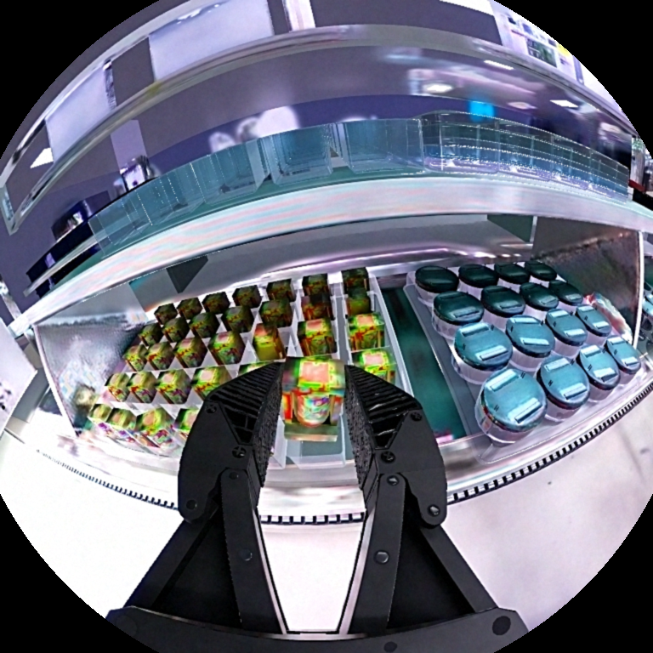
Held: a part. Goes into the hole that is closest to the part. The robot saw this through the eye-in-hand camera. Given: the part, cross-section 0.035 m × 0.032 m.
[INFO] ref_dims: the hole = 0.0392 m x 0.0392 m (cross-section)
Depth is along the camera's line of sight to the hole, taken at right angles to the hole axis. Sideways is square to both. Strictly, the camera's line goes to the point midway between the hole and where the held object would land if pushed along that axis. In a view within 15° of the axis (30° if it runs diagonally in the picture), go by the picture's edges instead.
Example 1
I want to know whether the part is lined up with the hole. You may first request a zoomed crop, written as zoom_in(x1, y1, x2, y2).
zoom_in(220, 360, 370, 510)
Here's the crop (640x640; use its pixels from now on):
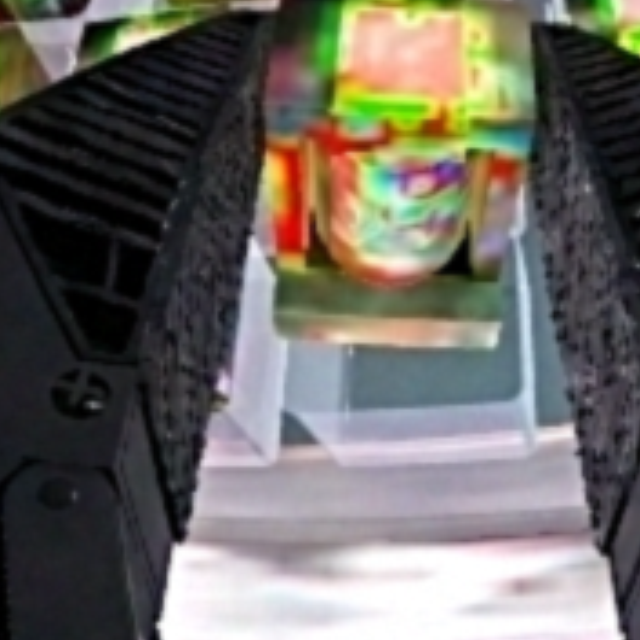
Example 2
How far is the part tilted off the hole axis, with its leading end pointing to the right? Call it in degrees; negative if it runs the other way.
-13
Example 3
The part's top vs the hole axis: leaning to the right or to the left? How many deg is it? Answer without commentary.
13° right
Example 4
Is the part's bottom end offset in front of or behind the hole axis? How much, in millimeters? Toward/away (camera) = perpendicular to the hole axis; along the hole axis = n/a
0 mm
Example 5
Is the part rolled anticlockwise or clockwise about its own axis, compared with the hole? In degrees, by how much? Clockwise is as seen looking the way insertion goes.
0°
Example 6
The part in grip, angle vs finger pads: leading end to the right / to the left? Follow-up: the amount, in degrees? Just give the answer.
1° left
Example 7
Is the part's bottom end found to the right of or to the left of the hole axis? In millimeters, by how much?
1 mm right
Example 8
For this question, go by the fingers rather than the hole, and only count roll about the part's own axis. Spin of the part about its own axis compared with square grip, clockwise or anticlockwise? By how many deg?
1° clockwise
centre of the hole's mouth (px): (401, 301)
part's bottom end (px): (387, 260)
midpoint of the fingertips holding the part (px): (401, 39)
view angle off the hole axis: 30°
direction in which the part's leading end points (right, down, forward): [-0.08, 0.78, 0.62]
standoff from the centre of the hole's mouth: 13 mm
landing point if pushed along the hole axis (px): (404, 298)
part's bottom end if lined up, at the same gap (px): (384, 263)
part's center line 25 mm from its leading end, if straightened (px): (350, 174)
